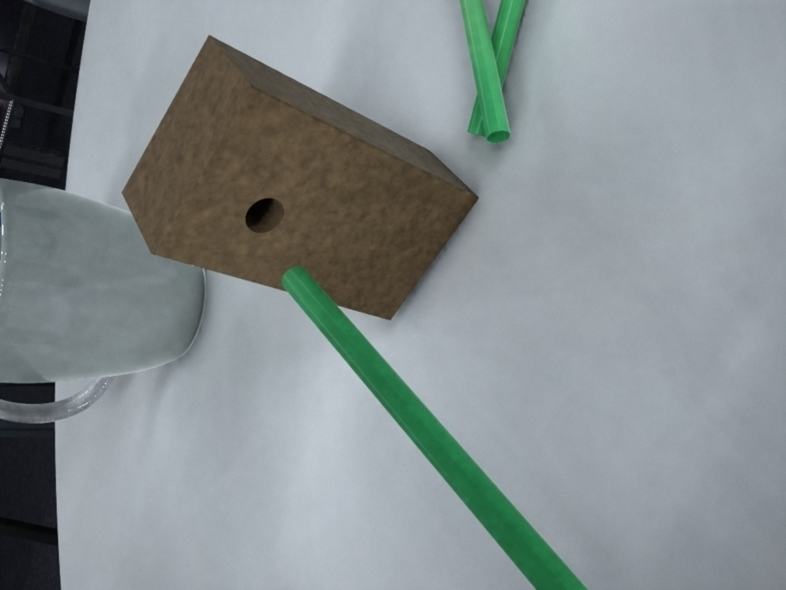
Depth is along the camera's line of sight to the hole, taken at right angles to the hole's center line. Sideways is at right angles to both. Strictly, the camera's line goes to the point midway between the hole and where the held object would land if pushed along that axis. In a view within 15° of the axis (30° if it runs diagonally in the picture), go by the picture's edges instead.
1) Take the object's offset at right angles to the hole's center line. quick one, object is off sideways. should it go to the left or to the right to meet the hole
to the right
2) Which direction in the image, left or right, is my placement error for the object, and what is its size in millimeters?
Left, 2.9 mm
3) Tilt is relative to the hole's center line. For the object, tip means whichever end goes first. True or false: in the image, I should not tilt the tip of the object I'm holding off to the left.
True
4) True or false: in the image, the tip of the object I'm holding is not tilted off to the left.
False
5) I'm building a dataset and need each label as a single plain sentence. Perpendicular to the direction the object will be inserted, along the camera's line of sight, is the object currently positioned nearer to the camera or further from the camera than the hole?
It is positioned further from the camera.
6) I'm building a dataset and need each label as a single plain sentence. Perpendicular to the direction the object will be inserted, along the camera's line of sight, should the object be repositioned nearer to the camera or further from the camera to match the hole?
It should be repositioned nearer to the camera.
